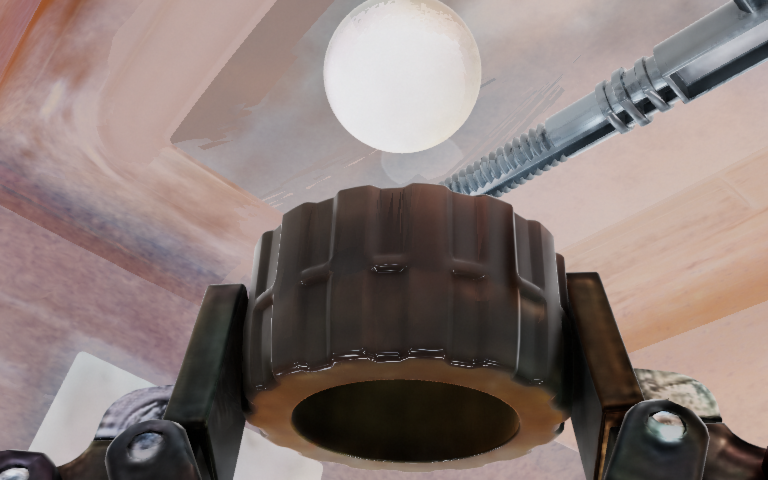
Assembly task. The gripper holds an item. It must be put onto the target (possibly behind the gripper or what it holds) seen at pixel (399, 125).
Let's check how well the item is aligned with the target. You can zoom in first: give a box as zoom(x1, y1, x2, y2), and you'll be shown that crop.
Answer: zoom(170, 0, 610, 440)
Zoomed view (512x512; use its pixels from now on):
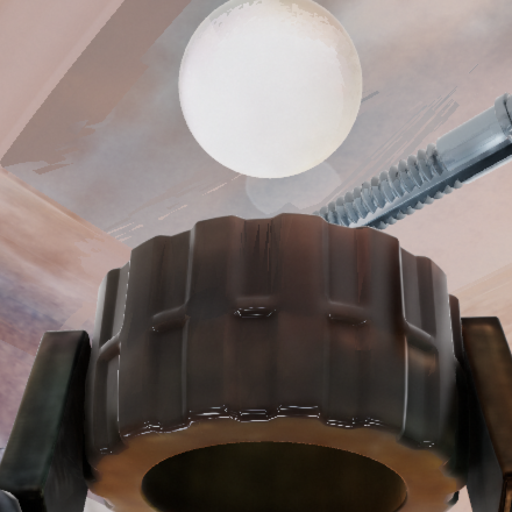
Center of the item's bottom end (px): [276, 317]
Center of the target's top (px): [266, 145]
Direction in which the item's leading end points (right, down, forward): [0.03, -0.83, 0.55]
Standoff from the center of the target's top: 3.39 cm
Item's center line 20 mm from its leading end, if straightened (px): [271, 417]
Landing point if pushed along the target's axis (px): [283, 182]
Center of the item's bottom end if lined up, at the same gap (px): [257, 282]
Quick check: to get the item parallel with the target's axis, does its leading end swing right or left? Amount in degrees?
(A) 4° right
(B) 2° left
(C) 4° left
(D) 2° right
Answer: D
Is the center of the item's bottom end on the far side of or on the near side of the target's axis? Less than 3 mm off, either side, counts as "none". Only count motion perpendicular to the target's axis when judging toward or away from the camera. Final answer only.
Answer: Far side
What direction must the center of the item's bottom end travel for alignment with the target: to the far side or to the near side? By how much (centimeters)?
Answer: Near side, 0.91 cm
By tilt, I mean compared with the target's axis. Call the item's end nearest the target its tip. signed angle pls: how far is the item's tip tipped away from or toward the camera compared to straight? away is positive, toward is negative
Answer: -7°
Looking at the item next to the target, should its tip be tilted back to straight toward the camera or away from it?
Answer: Its tip should be tilted back away from the camera.
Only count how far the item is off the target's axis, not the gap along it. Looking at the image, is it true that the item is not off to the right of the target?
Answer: No
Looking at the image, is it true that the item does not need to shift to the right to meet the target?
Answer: Yes
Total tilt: 8°
